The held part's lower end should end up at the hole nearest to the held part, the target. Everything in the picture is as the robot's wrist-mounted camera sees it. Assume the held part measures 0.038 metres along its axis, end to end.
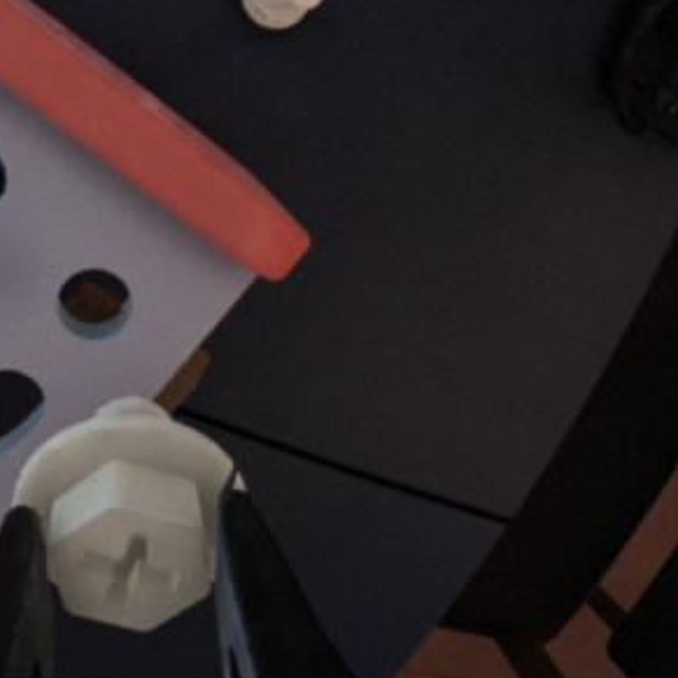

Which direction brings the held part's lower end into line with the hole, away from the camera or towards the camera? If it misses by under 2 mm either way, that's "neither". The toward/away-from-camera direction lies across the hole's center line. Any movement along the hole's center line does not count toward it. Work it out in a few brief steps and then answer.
Leading end at (129, 427), hole at (94, 305)
Gap along the axis ≈ 35.0 mm
Pushed straight in, it lands at (121, 347)
Its miss has a component of 44.0 px away from the camera
Scale that way ≈ 4.49 px/mm
Offset = 44.0 / 4.49 = 9.8 mm
Answer: towards

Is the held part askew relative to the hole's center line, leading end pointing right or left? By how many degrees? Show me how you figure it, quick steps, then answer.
Leading end at (129, 427)
30 mm back along its center line: (127, 536)
If it were straight, that would be at (140, 531)
The difference has a component of 13.4 px left
At about 7.41 px/mm, that's 13.4 / 7.41 = 1.8 mm
Its back end leans asin(1.8 / 30) = 3° that way, so its leading end points right
Answer: right, 3°

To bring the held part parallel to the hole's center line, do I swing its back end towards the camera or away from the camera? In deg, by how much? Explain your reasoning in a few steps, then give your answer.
If it were straight, the held part would be seen about 29° from end-on
It's seen about 30° from end-on
Its back end leans 30 - 29 = 1° away from the camera, so its leading end points towards the camera
Answer: towards, 1°
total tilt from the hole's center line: 4°
